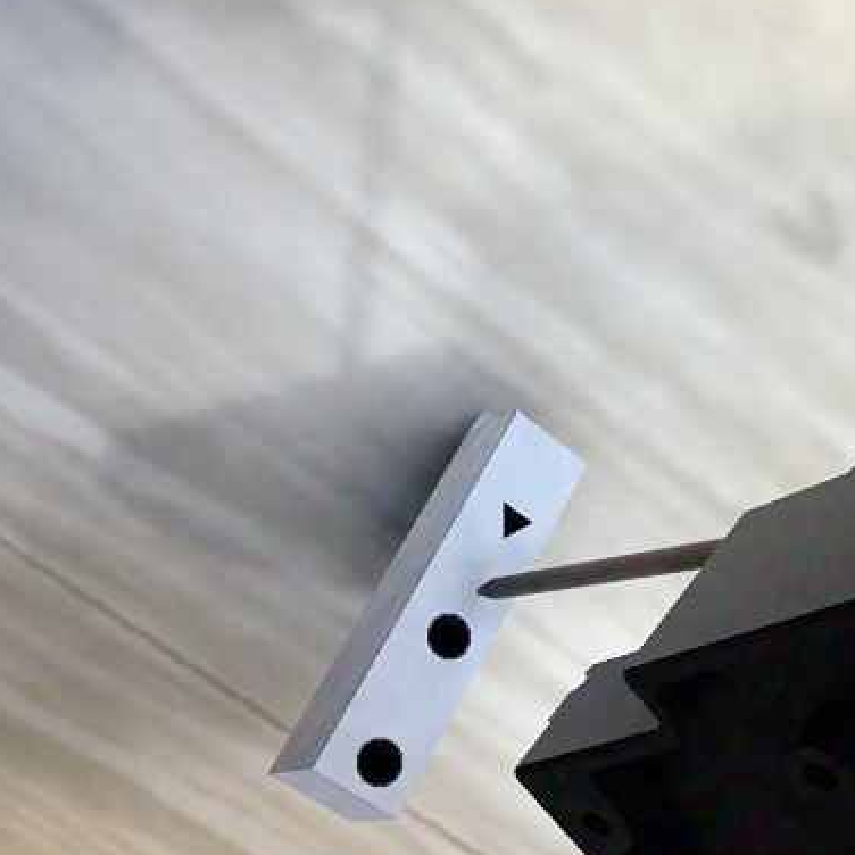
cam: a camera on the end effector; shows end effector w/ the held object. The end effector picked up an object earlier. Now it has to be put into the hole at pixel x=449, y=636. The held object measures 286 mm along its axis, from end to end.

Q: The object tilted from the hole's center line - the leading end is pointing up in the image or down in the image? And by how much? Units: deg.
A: up, 3°
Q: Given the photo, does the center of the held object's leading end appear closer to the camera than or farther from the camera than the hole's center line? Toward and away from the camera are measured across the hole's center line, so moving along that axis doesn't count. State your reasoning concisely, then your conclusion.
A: Leading end at (478, 591), hole at (449, 636)
Gap along the axis ≈ 1.2 mm
Pushed straight in, it lands at (476, 592)
Its miss has a component of 37.2 px farther from the camera
Scale that way ≈ 4.13 px/mm
Offset = 37.2 / 4.13 = 9.0 mm
So: farther
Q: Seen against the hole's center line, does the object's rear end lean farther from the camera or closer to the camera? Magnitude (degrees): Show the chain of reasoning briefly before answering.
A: Leading end at (478, 591)
50 mm back along its center line: (589, 573)
If it were straight, that would be at (598, 558)
The difference has a component of 12.5 px closer to the camera
At about 4.3 px/mm, that's 12.5 / 4.3 = 2.9 mm
Its rear end leans asin(2.9 / 50) = 3° that way, so its leading end points farther from the camera
So: closer, 3°
